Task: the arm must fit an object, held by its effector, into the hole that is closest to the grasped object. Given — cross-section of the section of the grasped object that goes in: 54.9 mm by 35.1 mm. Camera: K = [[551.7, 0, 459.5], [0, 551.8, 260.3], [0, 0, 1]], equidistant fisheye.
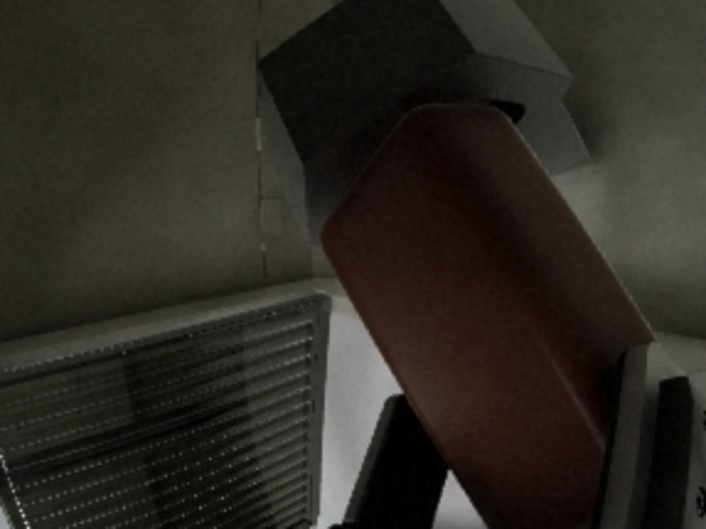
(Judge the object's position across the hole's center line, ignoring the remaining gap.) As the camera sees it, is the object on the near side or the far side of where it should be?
the near side
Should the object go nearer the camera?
No
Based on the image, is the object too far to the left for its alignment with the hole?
Yes
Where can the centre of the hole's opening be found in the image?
[438, 163]
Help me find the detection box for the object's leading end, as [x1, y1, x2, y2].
[315, 99, 487, 225]
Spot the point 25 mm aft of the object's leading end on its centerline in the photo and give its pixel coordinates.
[448, 244]
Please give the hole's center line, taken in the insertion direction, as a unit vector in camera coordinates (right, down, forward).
[-0.48, -0.85, 0.23]
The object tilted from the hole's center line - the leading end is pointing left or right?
left
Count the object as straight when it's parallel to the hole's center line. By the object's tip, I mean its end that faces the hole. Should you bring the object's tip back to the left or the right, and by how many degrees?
The right, 2°
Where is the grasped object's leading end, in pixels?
[398, 164]
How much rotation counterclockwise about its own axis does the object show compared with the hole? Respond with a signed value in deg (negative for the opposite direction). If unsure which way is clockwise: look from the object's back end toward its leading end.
3
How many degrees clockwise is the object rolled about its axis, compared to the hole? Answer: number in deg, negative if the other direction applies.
-3
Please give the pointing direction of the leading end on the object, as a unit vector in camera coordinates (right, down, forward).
[-0.52, -0.83, 0.20]
